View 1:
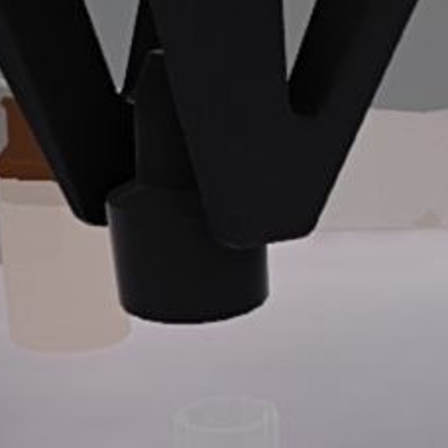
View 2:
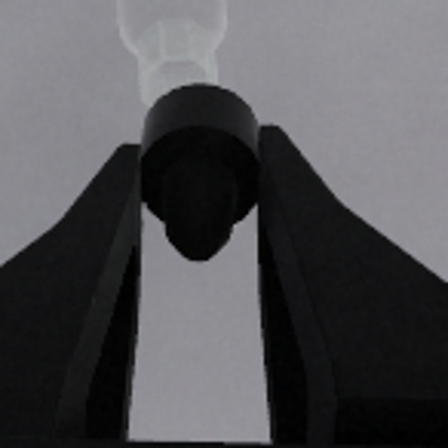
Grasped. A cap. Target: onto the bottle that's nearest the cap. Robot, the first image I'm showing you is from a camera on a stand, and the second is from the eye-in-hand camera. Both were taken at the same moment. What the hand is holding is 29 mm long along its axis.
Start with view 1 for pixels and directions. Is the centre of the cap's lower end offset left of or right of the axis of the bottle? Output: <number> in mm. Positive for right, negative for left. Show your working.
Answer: Leading end at x=196, y=295, bottle at x=226, y=412
Gap along the axis ≈ 16.3 mm
Pushed straight on, it lands at x=199, y=413
Its miss has a component of 26.8 px left
Scale that way ≈ 7.7 px/mm
Offset = 26.8 / 7.7 = 3.5 mm
Answer: -3.5

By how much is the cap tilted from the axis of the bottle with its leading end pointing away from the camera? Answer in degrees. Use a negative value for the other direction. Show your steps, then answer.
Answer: If it were straight, the cap would be seen about 77° from end-on
It's seen about 68° from end-on
Its rear end leans 77 - 68 = 9° towards the camera, so its leading end points away from the camera
Answer: 9

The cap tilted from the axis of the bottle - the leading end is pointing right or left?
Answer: right
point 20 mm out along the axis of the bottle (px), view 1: x=224, y=267
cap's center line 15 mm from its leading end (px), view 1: x=184, y=179
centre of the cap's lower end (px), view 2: x=200, y=135
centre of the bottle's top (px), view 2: x=179, y=86
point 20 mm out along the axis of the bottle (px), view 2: x=186, y=163
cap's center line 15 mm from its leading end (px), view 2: x=200, y=187
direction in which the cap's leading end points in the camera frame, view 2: [0.04, -0.39, 0.92]
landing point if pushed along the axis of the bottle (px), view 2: x=194, y=73
